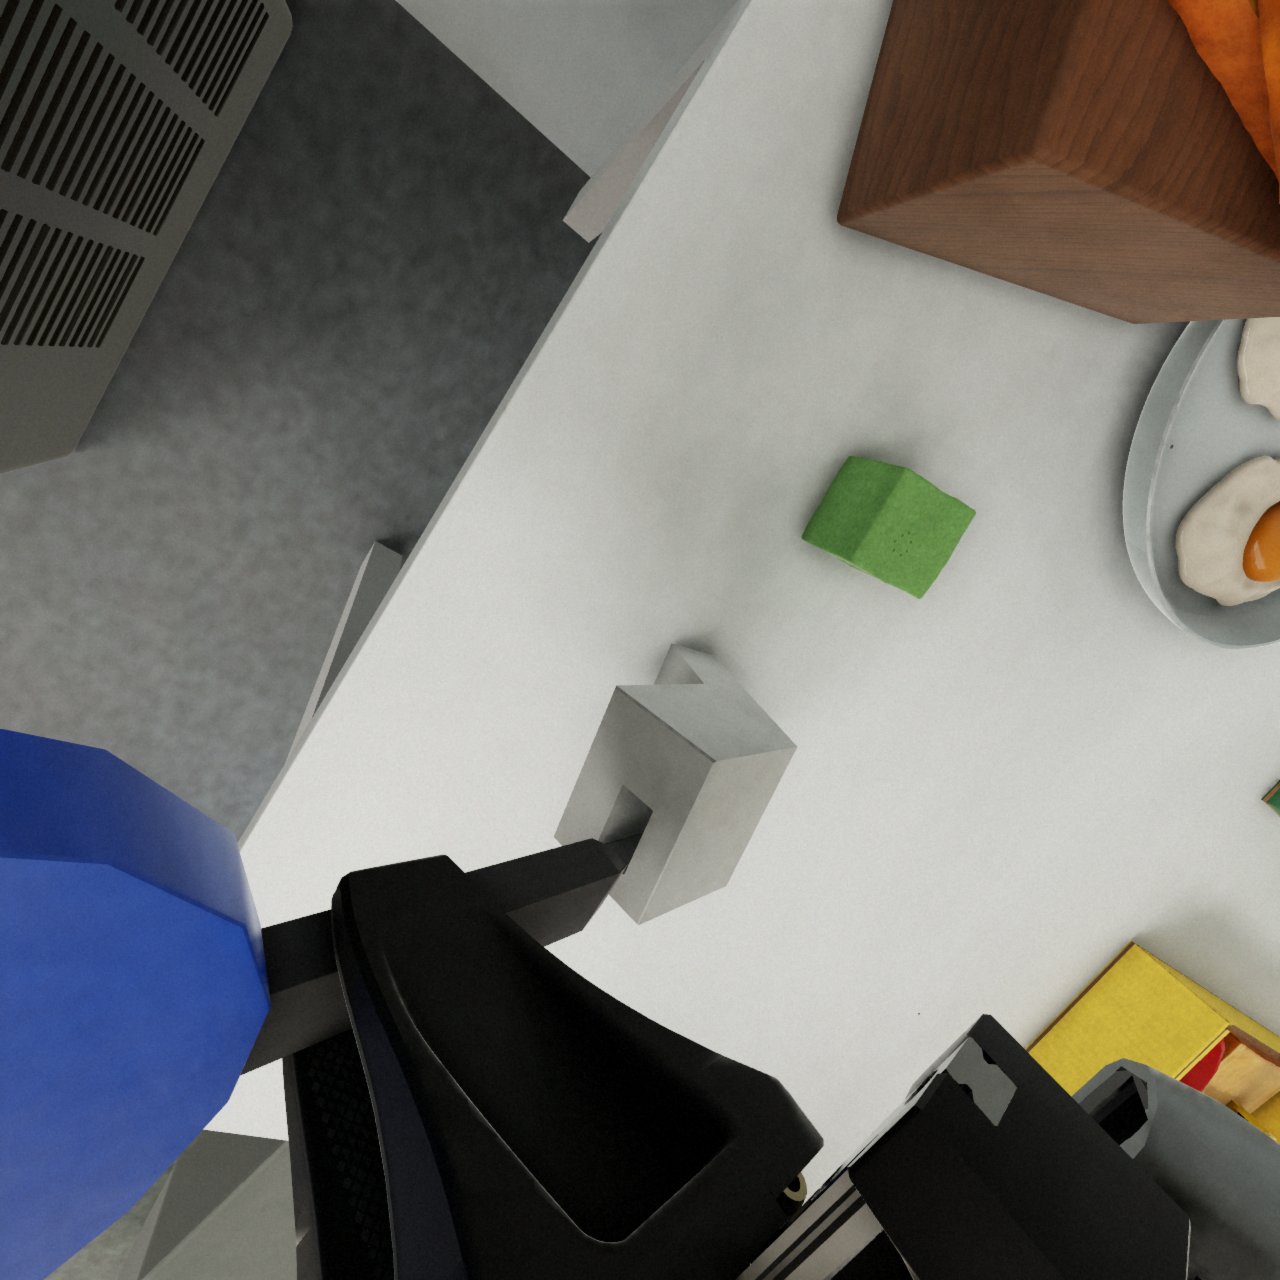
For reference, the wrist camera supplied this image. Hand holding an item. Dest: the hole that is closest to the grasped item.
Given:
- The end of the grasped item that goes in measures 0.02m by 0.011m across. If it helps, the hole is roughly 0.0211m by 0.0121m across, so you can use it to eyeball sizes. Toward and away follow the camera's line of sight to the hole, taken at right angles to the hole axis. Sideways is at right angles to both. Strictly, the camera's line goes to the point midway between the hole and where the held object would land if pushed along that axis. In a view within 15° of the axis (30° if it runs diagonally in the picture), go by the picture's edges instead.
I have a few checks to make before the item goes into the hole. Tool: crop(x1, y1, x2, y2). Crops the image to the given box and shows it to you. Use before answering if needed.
crop(500, 730, 780, 1010)
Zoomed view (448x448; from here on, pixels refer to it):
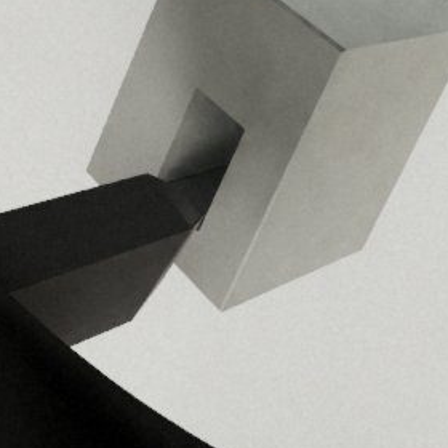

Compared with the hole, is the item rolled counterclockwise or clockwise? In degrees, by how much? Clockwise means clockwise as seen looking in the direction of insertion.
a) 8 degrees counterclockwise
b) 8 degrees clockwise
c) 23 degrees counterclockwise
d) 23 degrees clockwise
b

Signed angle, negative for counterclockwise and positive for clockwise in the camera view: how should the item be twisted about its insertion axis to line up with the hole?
-8°

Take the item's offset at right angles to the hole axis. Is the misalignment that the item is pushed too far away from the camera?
No

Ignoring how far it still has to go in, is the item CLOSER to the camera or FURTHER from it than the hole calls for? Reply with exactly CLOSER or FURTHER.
CLOSER

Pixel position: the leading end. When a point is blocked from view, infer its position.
(174, 234)

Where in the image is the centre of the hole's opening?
(197, 159)

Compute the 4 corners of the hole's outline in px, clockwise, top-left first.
(196, 86), (245, 129), (198, 232), (152, 187)

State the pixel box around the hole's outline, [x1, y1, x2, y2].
[152, 86, 245, 232]

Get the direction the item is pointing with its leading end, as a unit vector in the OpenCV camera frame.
[0.63, 0.04, 0.78]

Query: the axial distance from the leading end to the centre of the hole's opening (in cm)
1.4

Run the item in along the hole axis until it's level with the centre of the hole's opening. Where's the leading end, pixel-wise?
(232, 214)

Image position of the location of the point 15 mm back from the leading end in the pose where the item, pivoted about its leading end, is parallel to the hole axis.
(103, 258)
